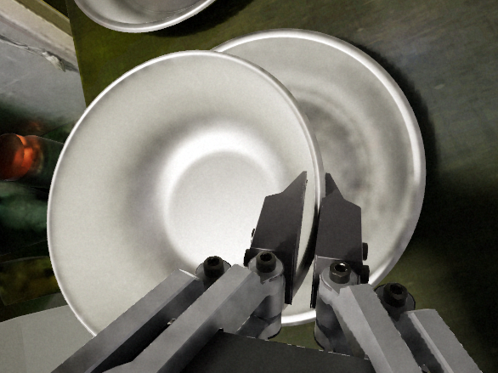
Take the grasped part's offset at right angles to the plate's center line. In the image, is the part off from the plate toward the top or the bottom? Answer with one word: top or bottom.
bottom
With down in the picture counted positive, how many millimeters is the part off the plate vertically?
26.9 mm
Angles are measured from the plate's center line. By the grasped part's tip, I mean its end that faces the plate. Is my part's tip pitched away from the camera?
No.
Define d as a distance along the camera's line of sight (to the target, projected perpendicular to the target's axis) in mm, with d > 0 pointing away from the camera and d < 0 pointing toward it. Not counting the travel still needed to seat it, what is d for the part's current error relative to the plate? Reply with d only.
10.1
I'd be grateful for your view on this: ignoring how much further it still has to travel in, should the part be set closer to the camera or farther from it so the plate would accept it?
closer
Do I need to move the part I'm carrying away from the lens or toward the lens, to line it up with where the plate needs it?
I need to move it toward the lens.
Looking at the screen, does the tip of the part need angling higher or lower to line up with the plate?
Higher
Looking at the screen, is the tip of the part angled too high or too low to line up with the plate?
Too low
